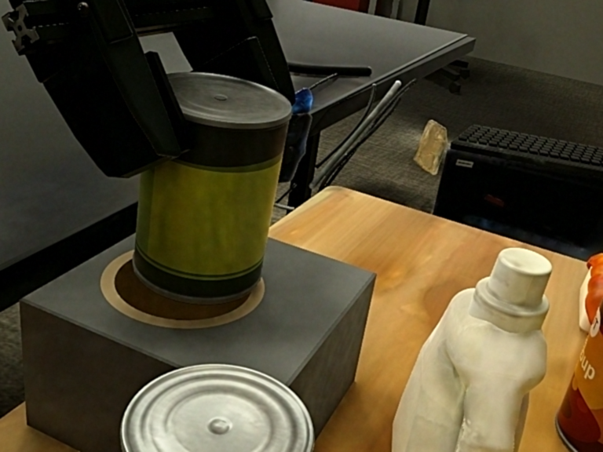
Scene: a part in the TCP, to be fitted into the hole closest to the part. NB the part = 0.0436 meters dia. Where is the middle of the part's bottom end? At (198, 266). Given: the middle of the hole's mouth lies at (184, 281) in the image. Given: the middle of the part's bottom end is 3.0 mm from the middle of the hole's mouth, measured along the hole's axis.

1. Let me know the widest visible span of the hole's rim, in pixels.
138 px
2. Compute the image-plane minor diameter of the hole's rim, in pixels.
72 px
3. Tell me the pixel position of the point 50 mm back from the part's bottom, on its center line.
(216, 129)
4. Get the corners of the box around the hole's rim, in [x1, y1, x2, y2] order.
[114, 248, 251, 320]
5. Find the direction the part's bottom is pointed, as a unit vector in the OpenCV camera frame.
[-0.18, 0.86, 0.47]
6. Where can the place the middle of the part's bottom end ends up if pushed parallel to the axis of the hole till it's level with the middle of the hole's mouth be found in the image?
(197, 274)
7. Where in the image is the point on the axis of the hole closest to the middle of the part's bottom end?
(184, 273)
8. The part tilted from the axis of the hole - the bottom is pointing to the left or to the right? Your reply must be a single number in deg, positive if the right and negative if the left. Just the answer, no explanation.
-3
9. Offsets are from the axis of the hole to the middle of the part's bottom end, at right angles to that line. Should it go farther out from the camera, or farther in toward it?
Farther in toward the camera, 4.8 mm.
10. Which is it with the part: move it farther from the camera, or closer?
Move it closer to the camera, 4.8 mm.
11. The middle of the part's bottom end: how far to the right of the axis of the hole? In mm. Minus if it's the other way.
4.2
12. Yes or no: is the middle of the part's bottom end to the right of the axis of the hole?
Yes
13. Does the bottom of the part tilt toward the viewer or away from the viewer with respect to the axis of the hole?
Away
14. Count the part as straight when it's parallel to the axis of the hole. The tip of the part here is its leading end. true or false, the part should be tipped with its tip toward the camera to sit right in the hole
true
